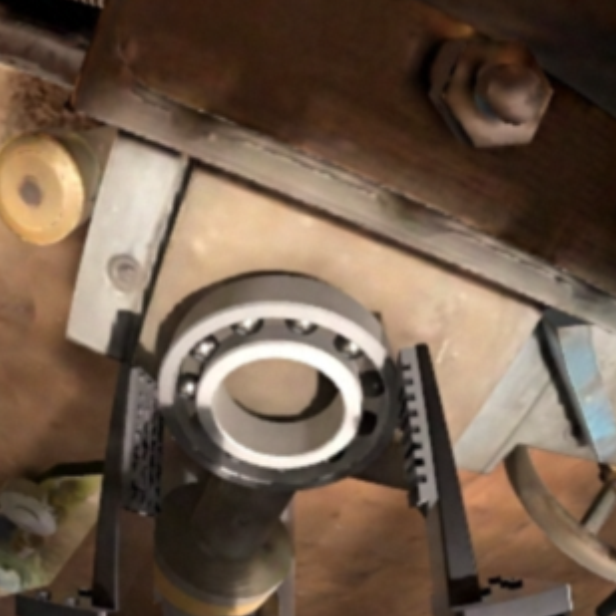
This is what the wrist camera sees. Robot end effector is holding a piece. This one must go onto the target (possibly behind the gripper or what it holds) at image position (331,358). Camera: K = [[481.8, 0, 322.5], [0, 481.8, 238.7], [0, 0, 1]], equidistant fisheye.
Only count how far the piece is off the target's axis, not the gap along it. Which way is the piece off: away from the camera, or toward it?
away

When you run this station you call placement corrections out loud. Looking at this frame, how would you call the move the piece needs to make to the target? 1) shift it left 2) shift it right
2

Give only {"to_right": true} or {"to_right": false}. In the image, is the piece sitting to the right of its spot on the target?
{"to_right": false}
